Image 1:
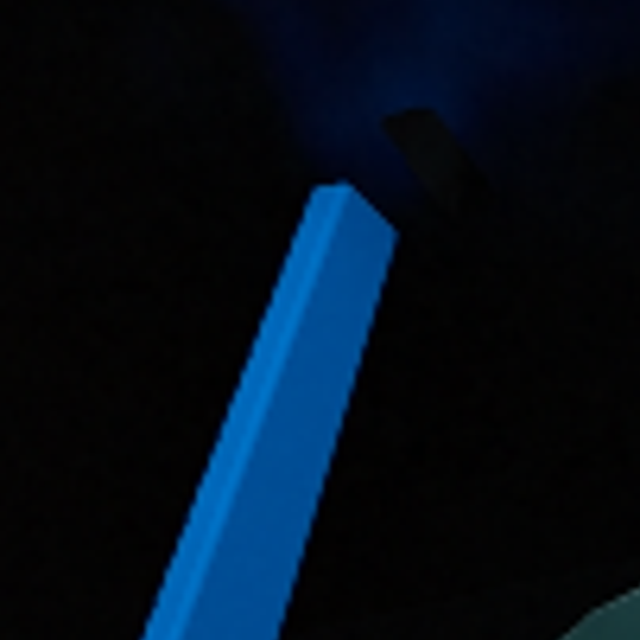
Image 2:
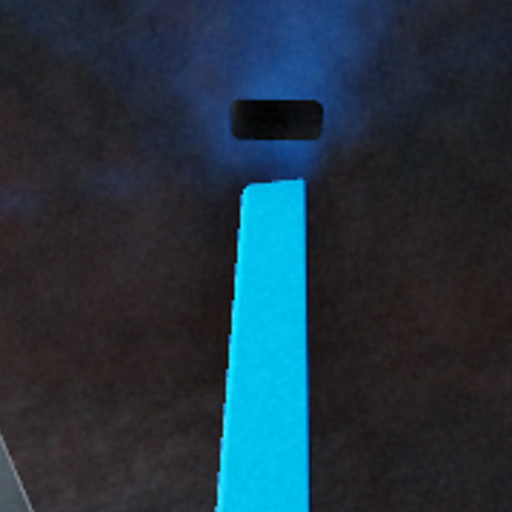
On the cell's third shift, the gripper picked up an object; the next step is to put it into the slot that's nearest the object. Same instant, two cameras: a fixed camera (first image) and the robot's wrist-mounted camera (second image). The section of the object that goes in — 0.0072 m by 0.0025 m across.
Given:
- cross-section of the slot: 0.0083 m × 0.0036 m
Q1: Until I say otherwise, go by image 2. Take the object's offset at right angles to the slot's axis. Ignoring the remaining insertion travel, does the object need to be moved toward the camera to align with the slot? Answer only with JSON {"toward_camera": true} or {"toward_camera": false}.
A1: {"toward_camera": true}

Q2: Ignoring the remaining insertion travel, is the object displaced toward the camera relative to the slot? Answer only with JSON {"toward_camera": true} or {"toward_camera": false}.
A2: {"toward_camera": false}

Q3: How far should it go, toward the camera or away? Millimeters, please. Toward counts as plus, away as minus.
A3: +5 mm

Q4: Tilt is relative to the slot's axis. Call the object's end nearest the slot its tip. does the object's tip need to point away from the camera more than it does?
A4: yes

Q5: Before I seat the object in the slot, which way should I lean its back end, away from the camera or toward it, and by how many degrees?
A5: Toward the camera, by 5 degrees.

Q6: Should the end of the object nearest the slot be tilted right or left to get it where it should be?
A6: right
